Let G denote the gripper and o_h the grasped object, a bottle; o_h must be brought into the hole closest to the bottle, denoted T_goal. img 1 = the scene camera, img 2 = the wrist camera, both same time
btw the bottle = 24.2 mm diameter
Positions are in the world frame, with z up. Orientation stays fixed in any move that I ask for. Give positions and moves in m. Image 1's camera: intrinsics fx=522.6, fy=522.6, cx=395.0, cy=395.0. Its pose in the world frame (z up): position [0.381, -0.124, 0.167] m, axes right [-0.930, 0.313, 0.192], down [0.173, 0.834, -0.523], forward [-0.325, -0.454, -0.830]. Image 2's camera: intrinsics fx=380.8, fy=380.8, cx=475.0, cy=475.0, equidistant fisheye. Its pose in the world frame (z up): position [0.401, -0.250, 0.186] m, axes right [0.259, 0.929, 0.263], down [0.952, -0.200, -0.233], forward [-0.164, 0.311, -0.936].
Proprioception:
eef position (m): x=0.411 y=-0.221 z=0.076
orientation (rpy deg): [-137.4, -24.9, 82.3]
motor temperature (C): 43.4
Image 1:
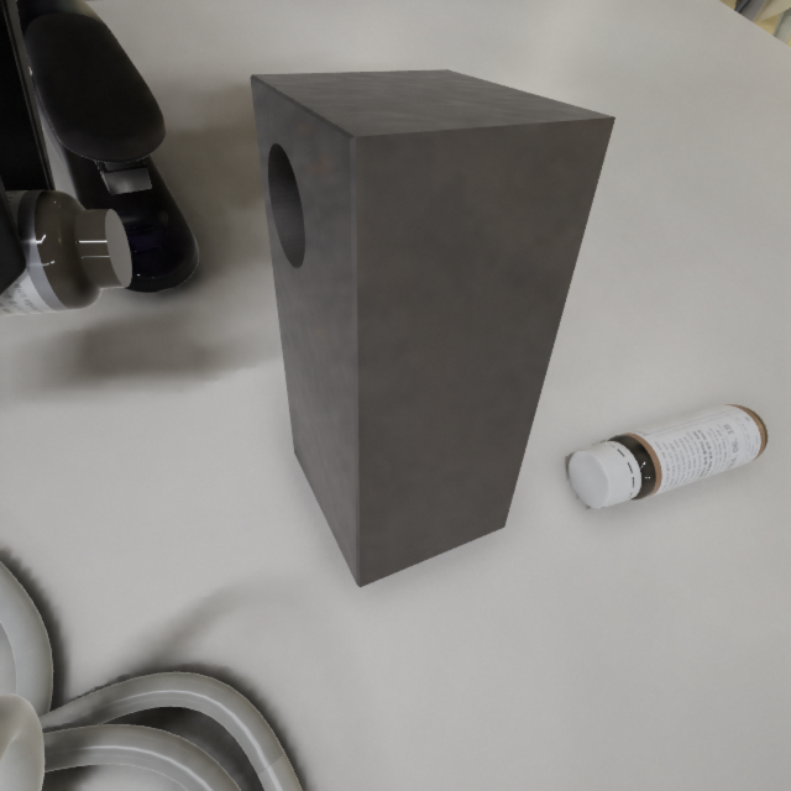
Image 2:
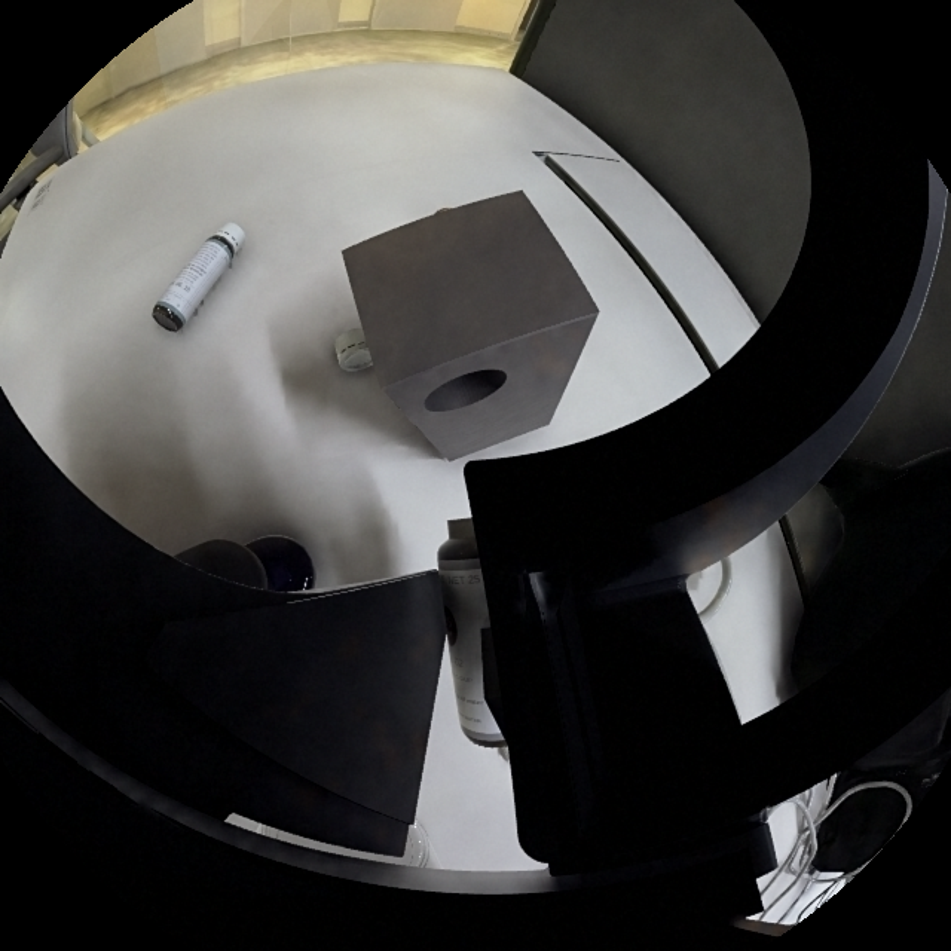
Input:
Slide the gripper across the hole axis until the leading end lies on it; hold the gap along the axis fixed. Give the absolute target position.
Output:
x=0.410 y=-0.214 z=0.087
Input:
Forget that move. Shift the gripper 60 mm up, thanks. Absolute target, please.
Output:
x=0.411 y=-0.221 z=0.136
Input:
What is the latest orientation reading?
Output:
[-137.4, -24.9, 82.3]
